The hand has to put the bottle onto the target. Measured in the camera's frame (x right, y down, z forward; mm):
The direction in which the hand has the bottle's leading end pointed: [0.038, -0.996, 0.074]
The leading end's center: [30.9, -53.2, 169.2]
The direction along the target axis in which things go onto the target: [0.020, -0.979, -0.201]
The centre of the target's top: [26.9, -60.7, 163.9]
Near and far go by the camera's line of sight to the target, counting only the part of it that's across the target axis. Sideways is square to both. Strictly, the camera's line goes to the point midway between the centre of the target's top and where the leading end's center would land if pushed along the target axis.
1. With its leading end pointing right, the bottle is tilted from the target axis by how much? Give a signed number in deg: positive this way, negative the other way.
-1

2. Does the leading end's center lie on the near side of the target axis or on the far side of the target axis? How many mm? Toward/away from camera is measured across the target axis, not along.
4.4 mm to the far side

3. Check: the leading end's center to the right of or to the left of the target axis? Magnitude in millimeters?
3.5 mm right

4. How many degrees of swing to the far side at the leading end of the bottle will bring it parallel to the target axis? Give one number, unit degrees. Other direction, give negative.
-16
